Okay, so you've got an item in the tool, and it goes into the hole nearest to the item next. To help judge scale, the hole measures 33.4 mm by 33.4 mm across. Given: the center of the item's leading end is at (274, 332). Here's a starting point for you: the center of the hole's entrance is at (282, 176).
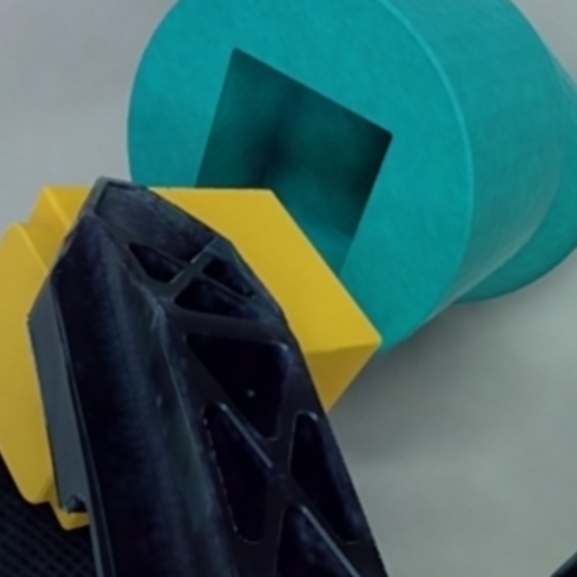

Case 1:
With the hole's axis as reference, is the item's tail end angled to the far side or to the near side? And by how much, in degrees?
far side, 7.8°
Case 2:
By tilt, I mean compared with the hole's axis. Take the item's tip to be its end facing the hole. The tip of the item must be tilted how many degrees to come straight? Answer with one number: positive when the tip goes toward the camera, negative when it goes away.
-7.8°
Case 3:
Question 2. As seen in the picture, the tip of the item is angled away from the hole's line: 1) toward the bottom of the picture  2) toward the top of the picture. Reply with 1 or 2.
1
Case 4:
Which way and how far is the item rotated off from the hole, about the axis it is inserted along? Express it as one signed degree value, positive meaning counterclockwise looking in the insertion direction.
-12.5°
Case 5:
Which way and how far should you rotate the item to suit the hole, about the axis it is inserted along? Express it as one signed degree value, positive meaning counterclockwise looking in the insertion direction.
+12.5°
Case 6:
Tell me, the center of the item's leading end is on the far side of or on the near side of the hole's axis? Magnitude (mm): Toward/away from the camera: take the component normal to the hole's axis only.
near side, 2.6 mm
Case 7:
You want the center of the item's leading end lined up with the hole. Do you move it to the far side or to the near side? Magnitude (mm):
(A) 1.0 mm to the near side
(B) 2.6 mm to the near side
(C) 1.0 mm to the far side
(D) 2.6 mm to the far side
D
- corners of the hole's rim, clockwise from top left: (233, 45), (394, 133), (329, 300), (187, 212)
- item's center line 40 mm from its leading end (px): (41, 362)
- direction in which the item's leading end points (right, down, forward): [0.67, -0.10, 0.74]
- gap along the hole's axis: 24.3 mm
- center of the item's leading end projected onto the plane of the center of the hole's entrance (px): (349, 288)
